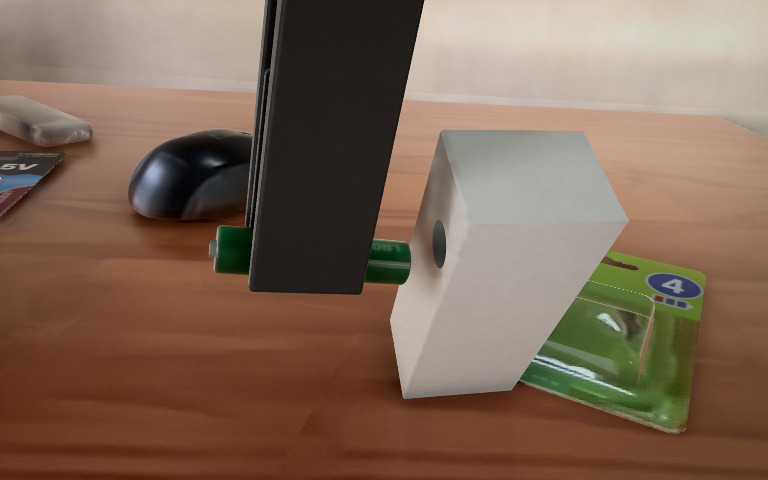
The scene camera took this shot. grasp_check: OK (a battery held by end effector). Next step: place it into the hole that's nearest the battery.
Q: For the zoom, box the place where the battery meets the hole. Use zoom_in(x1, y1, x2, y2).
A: zoom_in(340, 210, 490, 360)
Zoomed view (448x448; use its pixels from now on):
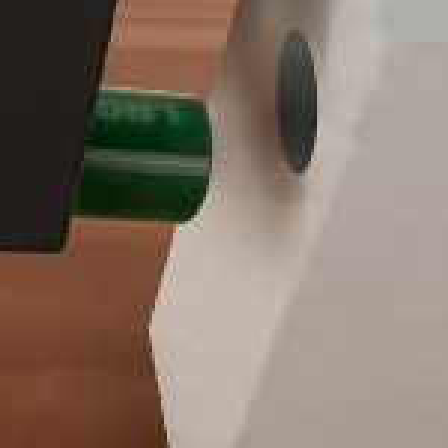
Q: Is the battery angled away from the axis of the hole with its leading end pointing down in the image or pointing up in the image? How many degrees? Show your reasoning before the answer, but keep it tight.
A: Leading end at (191, 159)
10 mm back along its center line: (71, 150)
If it were straight, that would be at (67, 163)
The difference has a component of 13.8 px up in the image
At about 12.84 px/mm, that's 13.8 / 12.84 = 1.1 mm
Its rear end leans asin(1.1 / 10) = 6° that way, so its leading end points down in the image
Answer: 6 degrees down
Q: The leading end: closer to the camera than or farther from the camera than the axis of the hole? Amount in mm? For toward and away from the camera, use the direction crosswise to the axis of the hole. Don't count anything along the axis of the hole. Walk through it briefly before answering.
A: Leading end at (191, 159), hole at (295, 101)
Gap along the axis ≈ 8.0 mm
Pushed straight in, it lands at (288, 155)
Its miss has a component of 9.1 px farther from the camera
Scale that way ≈ 3.49 px/mm
Offset = 9.1 / 3.49 = 2.6 mm
Answer: 2.6 mm farther
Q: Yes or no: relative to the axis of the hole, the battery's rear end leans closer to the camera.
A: yes
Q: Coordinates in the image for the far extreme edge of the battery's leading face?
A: (169, 158)
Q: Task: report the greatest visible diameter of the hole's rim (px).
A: 146
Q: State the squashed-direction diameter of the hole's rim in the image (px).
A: 41
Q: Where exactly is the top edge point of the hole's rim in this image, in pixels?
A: (293, 28)
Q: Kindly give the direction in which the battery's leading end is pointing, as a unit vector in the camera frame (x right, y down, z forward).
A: [0.94, 0.08, 0.32]
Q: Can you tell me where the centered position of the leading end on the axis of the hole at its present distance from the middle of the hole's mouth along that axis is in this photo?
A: (197, 104)
